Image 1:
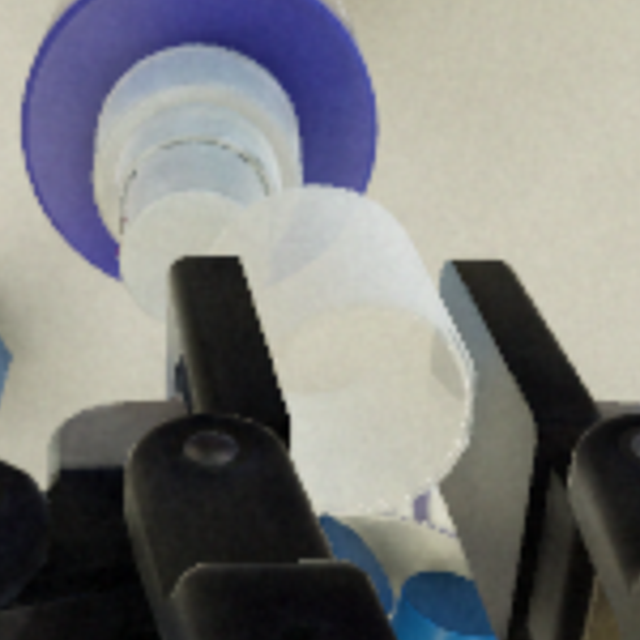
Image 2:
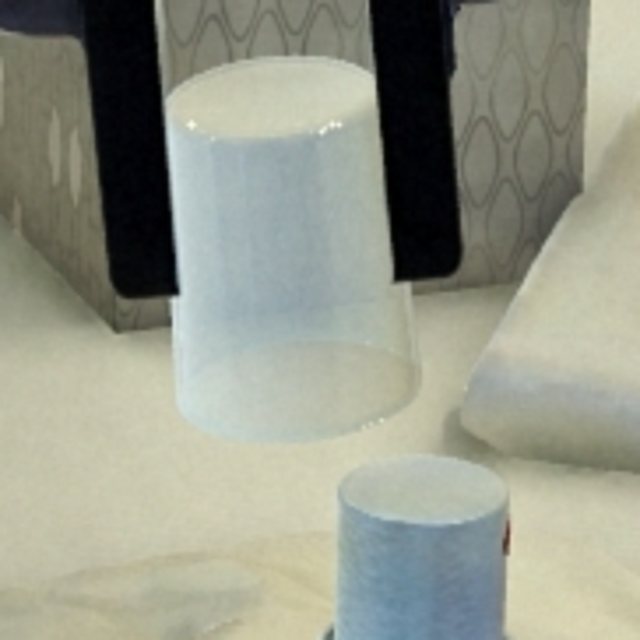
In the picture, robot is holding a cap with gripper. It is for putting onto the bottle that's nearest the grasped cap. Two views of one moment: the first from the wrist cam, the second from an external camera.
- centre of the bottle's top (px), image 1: (194, 262)
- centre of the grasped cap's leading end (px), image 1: (310, 295)
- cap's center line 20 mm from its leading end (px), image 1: (343, 364)
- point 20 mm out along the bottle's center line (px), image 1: (190, 331)
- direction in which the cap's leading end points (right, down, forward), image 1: [0.03, -0.34, 0.94]
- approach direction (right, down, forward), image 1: [0.14, -0.38, 0.92]
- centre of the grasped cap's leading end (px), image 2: (299, 389)
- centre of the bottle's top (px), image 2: (423, 486)
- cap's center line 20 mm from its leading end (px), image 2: (281, 204)
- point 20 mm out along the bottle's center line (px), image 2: (431, 300)
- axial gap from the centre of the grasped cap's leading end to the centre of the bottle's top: 0.0105 m
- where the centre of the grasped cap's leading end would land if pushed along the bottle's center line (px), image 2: (296, 487)
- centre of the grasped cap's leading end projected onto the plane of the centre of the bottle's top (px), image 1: (306, 261)
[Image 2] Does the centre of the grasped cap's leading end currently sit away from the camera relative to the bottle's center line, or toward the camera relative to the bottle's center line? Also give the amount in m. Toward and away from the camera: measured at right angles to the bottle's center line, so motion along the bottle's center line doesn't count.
toward, 0.0013 m
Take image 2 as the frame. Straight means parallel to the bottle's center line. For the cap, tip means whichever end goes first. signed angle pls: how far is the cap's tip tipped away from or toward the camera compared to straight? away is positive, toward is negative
+2.7°
